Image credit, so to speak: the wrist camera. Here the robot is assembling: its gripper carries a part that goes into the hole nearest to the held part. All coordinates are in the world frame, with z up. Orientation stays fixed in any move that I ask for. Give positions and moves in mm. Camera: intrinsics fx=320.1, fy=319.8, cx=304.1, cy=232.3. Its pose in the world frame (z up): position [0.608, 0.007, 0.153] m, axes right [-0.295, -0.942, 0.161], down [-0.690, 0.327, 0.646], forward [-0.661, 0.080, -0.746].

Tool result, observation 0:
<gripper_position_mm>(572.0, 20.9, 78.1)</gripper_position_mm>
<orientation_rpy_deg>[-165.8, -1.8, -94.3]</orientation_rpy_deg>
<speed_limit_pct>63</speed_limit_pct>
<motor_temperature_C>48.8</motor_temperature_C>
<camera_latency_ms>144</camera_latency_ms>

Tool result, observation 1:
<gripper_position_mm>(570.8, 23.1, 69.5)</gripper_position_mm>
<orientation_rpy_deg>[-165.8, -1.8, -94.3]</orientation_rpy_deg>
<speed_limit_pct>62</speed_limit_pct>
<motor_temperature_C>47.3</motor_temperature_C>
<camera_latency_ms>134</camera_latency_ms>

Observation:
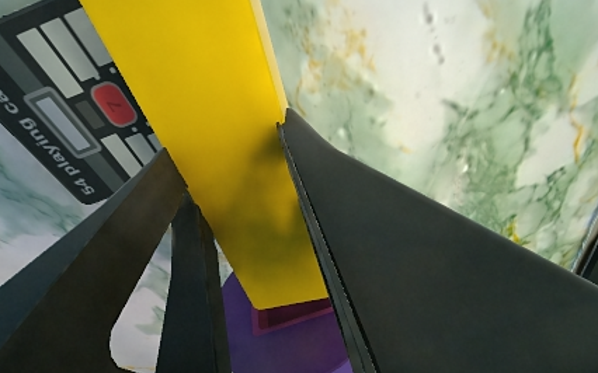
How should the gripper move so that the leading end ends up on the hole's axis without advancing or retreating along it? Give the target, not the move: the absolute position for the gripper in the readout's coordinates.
(570.8, 27.4, 64.1)

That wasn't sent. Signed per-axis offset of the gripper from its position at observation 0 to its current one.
(-1.2, 2.2, -8.6)
